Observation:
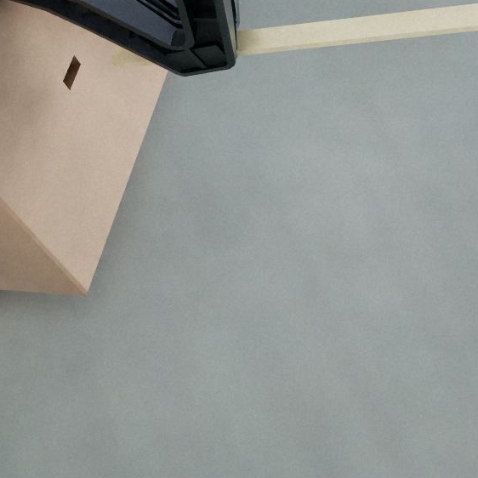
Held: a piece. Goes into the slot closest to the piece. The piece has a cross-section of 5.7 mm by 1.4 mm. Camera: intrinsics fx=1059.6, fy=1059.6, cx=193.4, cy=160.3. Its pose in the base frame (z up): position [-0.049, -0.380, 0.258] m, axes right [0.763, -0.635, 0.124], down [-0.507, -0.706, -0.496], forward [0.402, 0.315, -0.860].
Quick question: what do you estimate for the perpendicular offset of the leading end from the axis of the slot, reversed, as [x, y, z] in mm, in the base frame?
[-1.4, -2.1, -1.6]

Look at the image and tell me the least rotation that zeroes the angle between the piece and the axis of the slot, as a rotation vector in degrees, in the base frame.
[1, -2, -4]

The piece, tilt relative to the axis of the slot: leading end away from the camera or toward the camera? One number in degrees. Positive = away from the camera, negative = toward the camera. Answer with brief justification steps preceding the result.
If it were straight, the piece would be seen about 58° from end-on
It's seen about 62° from end-on
Its rear end leans 62 - 58 = 4° away from the camera, so its leading end points toward the camera
Final answer: -4

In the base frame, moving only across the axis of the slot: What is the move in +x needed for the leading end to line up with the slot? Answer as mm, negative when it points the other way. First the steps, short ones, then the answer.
Move down in the image ≈ 3.0 mm, along [-0.43, -0.70, -0.57]
Move away from the camera ≈ -0.2 mm, along [0.76, 0.06, -0.65]
x: 3.0 × -0.43 + -0.2 × 0.76 = -1.4 mm
Final answer: -1.4

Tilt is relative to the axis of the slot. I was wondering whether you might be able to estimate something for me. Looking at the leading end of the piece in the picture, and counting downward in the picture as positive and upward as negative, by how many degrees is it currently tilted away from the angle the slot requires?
+3°

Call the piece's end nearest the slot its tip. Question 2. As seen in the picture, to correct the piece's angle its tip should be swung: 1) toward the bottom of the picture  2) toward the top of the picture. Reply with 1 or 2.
2

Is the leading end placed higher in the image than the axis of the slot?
yes

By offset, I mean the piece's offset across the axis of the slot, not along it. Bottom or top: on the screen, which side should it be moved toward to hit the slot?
bottom
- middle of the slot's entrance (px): [71, 72]
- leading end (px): [113, 57]
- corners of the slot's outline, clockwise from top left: [74, 54], [80, 64], [69, 90], [62, 81]
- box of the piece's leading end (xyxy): [109, 47, 117, 67]
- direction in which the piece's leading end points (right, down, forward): [-0.91, 0.06, 0.41]
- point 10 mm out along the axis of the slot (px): [109, 71]
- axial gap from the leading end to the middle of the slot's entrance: 11.1 mm
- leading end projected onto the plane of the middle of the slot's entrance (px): [71, 59]
